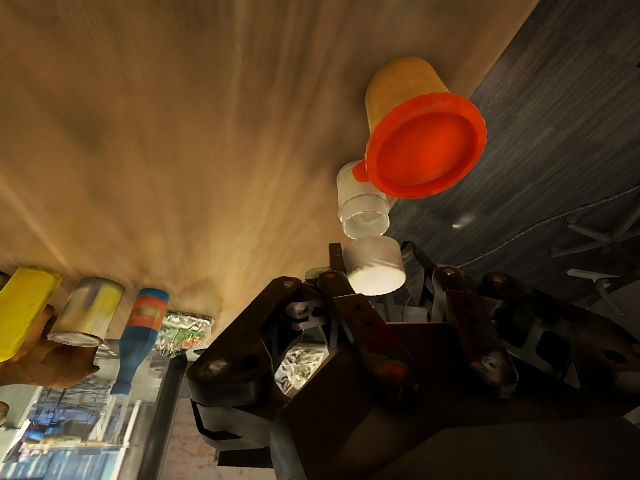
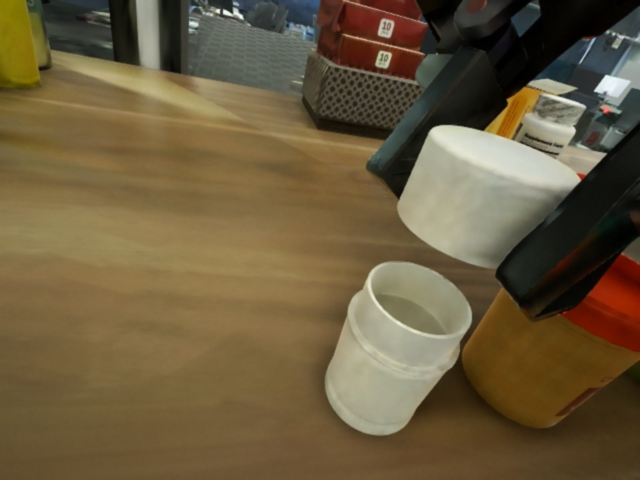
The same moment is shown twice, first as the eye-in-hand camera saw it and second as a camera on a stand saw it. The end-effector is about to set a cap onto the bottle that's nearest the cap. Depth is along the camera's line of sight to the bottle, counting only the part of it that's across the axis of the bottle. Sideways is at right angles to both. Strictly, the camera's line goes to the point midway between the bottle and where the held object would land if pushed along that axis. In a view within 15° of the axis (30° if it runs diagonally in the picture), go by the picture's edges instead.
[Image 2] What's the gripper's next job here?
Shift the cap 1.4 mm left and 3.0 mm toward the camera. Then slide it straight on.
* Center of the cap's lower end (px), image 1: (370, 252)
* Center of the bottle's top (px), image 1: (366, 226)
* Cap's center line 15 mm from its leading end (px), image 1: (374, 275)
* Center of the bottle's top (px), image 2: (419, 294)
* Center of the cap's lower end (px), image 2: (461, 226)
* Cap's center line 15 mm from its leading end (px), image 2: (492, 170)
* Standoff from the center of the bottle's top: 22.1 mm
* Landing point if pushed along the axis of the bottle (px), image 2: (426, 291)
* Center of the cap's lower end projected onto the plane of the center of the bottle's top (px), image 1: (366, 223)
